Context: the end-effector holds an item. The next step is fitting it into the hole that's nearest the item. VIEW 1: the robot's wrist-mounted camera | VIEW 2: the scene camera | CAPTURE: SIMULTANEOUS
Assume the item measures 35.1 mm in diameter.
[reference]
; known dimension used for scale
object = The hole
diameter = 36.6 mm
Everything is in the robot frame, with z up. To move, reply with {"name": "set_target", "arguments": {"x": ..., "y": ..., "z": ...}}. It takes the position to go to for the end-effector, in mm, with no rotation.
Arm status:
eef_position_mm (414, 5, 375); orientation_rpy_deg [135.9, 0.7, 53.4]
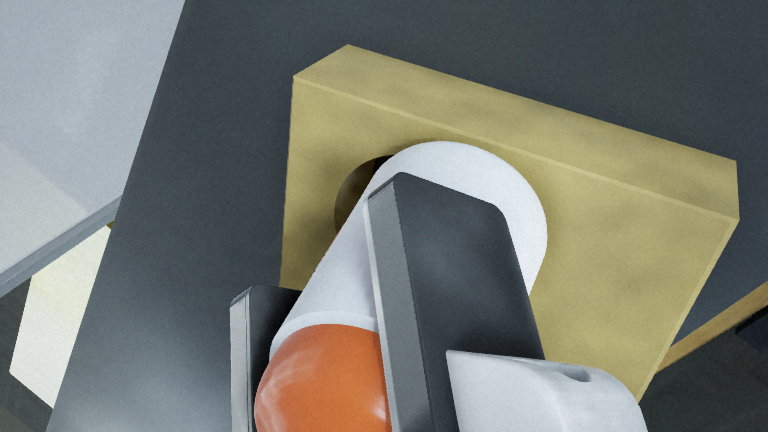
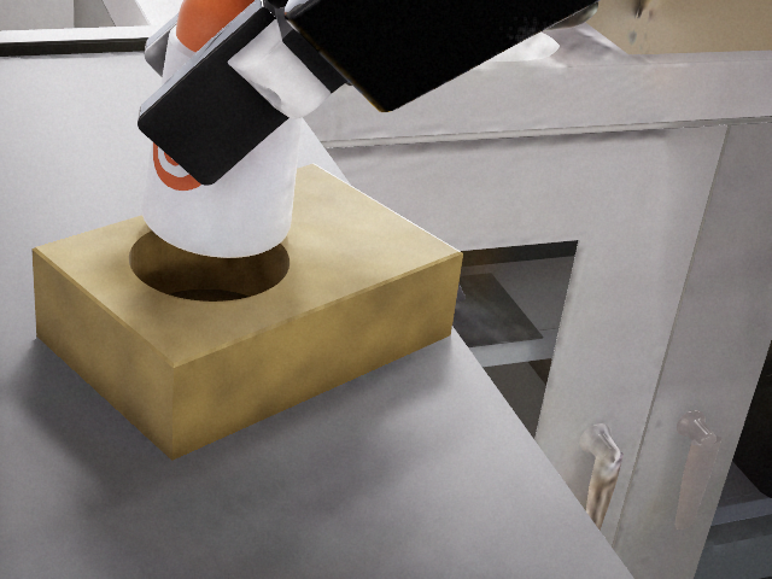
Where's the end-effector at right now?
(414, 5, 375)

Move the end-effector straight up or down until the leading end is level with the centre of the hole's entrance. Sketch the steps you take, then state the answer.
Now at (414, 5, 375)
Move by (0, 0, -2)
x: 414 + 0 = 414
y: 5 + 0 = 5
z: 375 - 2 = 373
Final answer: {"name": "set_target", "arguments": {"x": 414, "y": 5, "z": 373}}
